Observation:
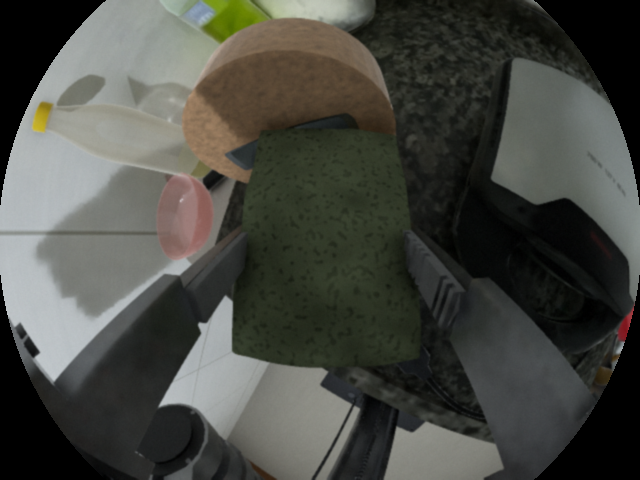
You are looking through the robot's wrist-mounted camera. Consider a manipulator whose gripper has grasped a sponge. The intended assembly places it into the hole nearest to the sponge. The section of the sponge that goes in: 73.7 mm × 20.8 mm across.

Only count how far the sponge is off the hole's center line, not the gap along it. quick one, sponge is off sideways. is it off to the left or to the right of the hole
to the right
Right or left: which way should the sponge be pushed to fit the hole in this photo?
It should be pushed to the left.
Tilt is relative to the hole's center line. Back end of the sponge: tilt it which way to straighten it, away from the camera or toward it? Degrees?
Away from the camera, 4°
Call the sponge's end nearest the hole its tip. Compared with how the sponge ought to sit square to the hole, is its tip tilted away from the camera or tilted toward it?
Away from the camera
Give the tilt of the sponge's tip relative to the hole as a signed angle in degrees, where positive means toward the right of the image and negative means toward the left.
+2°
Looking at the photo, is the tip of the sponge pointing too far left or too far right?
It's pointing too far right.
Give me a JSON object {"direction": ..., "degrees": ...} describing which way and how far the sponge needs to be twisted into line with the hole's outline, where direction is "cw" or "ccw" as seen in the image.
{"direction": "ccw", "degrees": 21}
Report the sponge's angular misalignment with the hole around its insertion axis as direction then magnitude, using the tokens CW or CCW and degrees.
CW 21
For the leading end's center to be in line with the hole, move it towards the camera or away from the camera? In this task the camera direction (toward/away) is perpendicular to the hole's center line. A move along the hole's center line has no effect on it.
Away
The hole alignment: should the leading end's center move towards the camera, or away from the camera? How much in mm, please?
Away, 11.5 mm
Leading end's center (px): (327, 138)
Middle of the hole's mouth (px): (287, 144)
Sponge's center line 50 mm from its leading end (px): (326, 223)
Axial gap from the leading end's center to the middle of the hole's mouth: 3.9 mm
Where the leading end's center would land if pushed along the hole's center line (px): (327, 133)
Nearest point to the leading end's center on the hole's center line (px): (286, 149)
